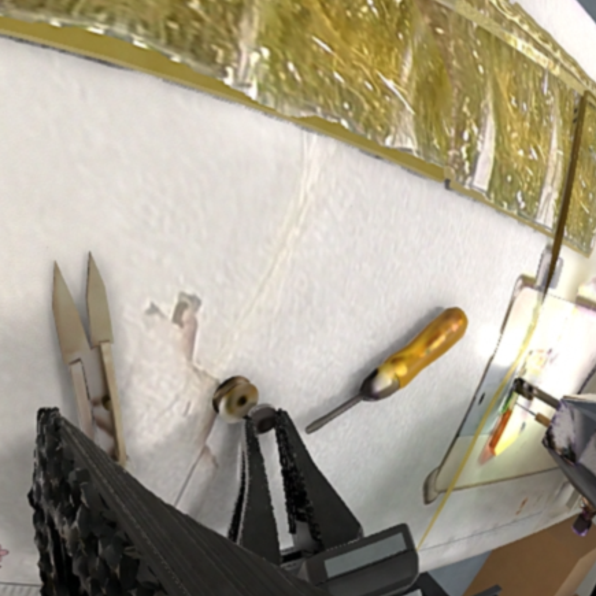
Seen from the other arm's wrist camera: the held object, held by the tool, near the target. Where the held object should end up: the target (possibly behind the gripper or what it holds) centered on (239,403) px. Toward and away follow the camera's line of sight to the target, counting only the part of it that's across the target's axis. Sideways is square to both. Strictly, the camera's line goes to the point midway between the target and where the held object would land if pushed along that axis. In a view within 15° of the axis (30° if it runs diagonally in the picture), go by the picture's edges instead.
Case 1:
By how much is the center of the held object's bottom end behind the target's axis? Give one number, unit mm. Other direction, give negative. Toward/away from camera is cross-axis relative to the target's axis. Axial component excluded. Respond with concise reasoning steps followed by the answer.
Leading end at [261, 416], target at [239, 403]
Gap along the axis ≈ 5.5 mm
Pushed straight on, it lands at [256, 411]
Its miss has a component of 17.4 px away from the viewer
Scale that way ≈ 1.31 px/mm
Offset = 17.4 / 1.31 = 13.3 mm
=> 13.3
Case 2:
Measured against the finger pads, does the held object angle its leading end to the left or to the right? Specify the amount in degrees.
Unclear from this view: somewhere between 14° left and 27° right. A closer look or another angle would help.
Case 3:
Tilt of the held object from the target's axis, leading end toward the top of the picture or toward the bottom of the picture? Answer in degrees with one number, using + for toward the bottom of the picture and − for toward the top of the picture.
-11
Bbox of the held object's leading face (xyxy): [245, 402, 276, 429]
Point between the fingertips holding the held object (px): [263, 415]
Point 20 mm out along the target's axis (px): [257, 423]
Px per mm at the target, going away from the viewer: 1.4
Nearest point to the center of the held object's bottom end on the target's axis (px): [244, 408]
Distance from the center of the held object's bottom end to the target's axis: 13.7 mm
